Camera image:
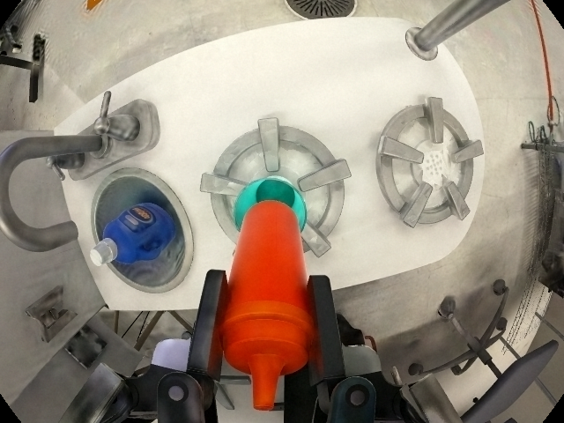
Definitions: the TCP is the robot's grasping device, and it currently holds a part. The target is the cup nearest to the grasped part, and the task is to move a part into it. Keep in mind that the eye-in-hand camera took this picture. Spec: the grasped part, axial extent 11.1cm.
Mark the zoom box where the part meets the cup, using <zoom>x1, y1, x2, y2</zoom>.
<zoom>110, 83, 450, 423</zoom>
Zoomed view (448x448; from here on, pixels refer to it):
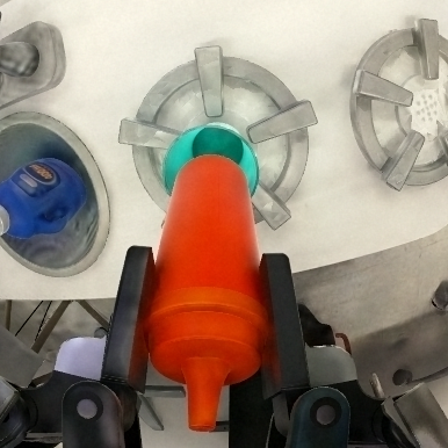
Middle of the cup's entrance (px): [210, 174]
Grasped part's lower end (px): [211, 187]
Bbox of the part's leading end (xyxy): [175, 153, 247, 217]
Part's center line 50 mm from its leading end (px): [208, 256]
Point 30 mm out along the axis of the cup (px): [204, 193]
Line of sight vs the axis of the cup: 15°
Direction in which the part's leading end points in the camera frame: [-0.02, -0.44, 0.90]
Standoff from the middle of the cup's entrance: 4 mm
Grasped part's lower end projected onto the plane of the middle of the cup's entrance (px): [211, 184]
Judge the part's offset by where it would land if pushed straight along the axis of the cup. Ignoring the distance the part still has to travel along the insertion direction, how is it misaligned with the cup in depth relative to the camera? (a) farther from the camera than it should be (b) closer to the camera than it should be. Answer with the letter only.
a
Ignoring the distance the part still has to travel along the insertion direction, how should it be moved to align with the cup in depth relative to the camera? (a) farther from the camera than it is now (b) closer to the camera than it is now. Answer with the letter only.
b
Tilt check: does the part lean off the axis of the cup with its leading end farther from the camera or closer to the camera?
Closer
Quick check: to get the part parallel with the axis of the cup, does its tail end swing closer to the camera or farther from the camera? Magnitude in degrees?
Closer, 11°
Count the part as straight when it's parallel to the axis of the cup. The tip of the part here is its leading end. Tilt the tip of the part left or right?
Right
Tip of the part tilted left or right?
Left
